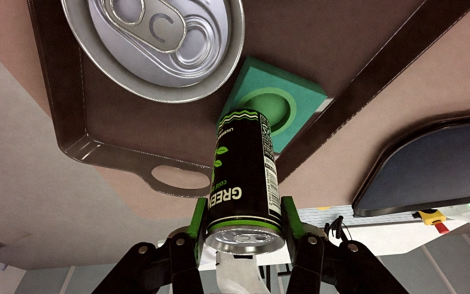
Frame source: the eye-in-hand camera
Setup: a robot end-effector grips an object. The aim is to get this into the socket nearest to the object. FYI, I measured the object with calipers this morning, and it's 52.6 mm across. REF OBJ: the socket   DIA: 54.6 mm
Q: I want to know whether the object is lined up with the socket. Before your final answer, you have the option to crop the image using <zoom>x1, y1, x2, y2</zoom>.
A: <zoom>120, 34, 380, 294</zoom>
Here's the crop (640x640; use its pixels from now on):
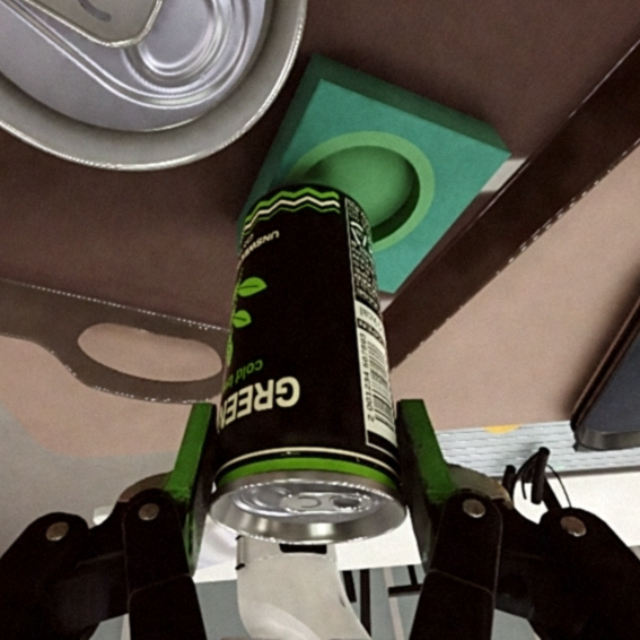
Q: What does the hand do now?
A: Tilt the object's tail end 5.6° right, pivoting on its leading end. Move the object 22.6 mm right. Then guide it straight in.
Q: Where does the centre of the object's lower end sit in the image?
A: (305, 219)
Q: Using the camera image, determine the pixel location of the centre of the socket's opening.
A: (356, 201)
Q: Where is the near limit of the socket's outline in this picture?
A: (347, 147)
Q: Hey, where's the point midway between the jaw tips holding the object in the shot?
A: (305, 424)
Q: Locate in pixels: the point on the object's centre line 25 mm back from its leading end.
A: (305, 261)
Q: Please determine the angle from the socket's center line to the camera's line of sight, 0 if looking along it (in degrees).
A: 40.0
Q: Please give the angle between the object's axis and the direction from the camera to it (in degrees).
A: 41.0
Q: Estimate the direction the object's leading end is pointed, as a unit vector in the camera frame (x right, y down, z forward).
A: [0.03, -0.74, 0.67]
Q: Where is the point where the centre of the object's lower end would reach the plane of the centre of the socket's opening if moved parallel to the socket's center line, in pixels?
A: (304, 212)
